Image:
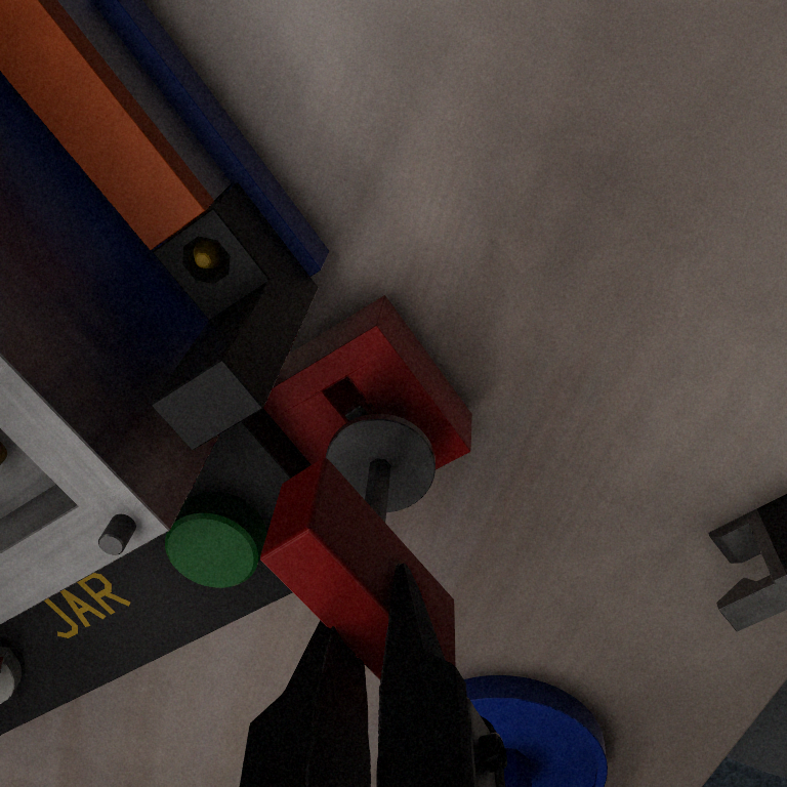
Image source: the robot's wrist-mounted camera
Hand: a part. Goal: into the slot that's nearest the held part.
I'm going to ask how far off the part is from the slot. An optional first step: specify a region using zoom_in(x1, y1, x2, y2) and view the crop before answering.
zoom_in(150, 330, 540, 720)
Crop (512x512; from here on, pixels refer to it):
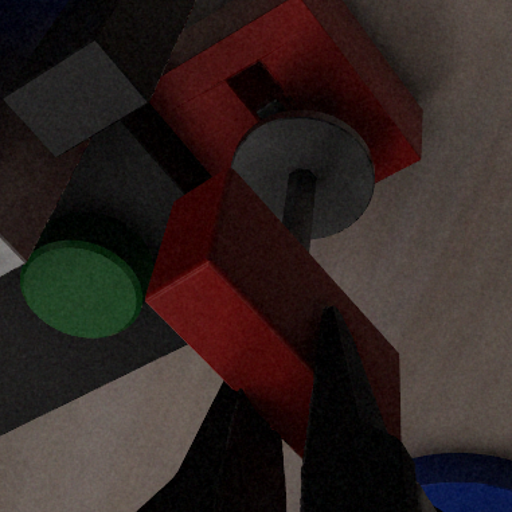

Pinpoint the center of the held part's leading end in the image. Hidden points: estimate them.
(307, 138)

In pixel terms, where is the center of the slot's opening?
(284, 122)

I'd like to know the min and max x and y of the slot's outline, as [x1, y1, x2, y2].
[227, 61, 340, 180]

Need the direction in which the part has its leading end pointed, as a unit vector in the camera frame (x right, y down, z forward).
[0.05, -0.46, 0.89]

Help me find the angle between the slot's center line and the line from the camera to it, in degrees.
32°

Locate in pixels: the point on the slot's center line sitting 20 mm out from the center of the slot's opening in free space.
(270, 180)

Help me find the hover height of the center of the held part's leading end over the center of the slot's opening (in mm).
3.7 mm

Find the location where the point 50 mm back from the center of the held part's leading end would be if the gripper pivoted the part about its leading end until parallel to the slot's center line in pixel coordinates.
(271, 313)

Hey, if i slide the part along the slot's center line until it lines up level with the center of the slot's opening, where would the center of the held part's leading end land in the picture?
(309, 128)

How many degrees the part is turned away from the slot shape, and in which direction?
2° counterclockwise

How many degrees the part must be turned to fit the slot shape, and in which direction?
2° clockwise

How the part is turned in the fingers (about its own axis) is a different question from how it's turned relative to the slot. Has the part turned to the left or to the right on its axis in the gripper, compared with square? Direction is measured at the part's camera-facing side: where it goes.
Left

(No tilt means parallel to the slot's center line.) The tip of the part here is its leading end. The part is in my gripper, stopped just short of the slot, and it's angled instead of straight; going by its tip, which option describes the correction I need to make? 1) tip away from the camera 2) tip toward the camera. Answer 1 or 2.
2

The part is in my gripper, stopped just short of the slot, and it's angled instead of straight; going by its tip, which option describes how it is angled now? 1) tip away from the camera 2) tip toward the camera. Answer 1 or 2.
1

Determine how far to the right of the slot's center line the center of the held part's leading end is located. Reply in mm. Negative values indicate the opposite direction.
4.8

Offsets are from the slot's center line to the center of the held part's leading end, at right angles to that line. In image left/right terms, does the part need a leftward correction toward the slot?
Yes

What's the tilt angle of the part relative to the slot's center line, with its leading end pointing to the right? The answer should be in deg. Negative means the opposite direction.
-2

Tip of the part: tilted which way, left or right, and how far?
2° to the left
